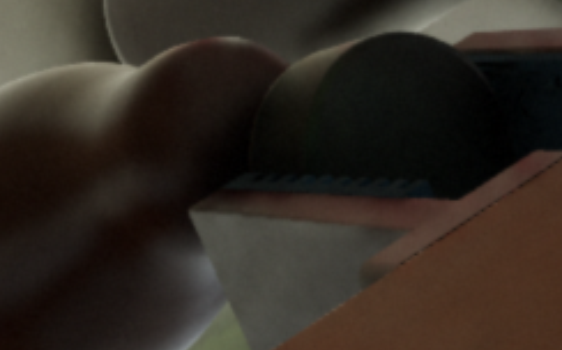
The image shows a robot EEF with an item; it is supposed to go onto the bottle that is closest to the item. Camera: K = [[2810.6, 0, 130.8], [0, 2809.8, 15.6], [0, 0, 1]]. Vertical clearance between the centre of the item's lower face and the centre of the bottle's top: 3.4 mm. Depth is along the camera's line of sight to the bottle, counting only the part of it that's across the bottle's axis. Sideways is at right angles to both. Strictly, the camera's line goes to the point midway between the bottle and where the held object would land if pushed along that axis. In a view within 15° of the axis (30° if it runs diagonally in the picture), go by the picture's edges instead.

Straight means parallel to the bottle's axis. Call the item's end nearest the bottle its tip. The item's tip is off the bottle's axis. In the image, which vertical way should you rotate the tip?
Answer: Down

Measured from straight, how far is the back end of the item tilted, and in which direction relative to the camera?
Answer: 2.9°, away from the camera

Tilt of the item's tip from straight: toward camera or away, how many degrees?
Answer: Toward, 2.9°

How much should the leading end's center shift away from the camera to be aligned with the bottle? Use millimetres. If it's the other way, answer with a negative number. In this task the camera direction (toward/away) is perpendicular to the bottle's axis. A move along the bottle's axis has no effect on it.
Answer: -8

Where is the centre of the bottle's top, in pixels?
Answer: (243, 124)

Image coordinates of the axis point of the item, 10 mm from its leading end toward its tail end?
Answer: (395, 159)

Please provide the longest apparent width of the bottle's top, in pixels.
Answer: 165

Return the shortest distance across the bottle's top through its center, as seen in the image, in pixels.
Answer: 143

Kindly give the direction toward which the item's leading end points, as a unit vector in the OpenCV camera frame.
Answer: [-0.49, 0.18, 0.85]

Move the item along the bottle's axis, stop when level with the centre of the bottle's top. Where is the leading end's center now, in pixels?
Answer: (339, 176)

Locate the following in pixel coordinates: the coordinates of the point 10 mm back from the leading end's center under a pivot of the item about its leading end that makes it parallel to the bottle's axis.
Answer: (386, 150)

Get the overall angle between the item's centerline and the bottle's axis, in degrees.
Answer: 9.3
